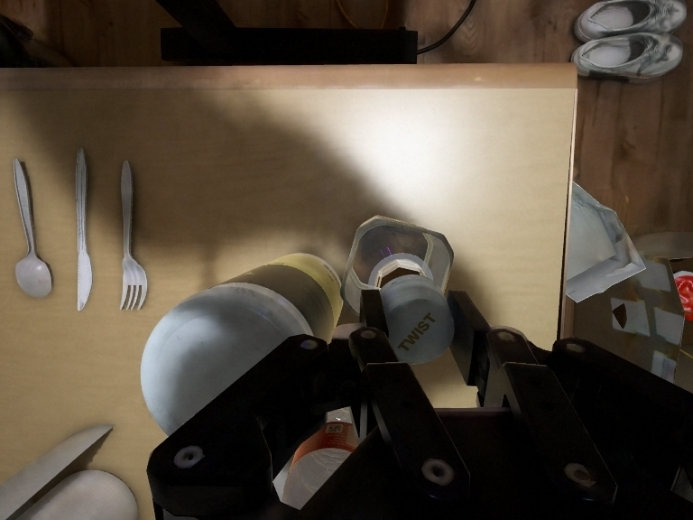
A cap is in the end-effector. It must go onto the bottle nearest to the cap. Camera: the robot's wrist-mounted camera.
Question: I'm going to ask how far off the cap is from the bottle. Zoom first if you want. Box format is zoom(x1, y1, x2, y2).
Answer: zoom(350, 240, 480, 370)
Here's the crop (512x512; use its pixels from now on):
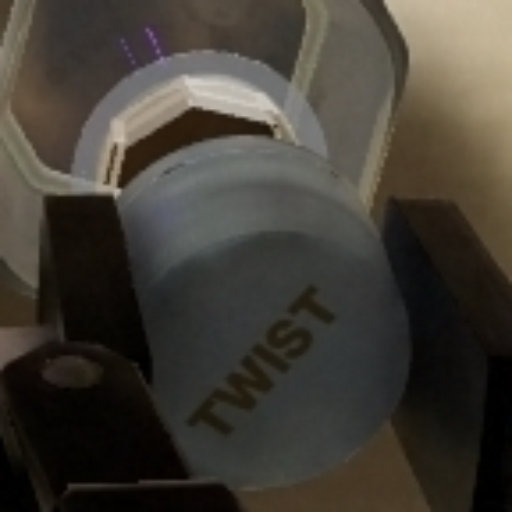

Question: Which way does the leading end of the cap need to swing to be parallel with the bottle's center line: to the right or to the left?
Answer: right

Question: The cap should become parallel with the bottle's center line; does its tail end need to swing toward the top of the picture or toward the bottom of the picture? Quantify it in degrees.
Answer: up, 13°

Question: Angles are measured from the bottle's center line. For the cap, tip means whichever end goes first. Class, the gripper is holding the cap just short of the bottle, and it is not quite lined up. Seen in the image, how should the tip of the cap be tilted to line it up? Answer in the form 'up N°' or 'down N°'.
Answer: down 13°

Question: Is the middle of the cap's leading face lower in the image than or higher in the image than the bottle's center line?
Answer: lower
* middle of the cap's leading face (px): (230, 266)
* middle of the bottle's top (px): (210, 207)
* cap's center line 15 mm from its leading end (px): (254, 332)
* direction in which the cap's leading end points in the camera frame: [-0.02, -0.33, 0.94]
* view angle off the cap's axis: 28°
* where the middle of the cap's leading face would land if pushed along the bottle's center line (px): (226, 254)
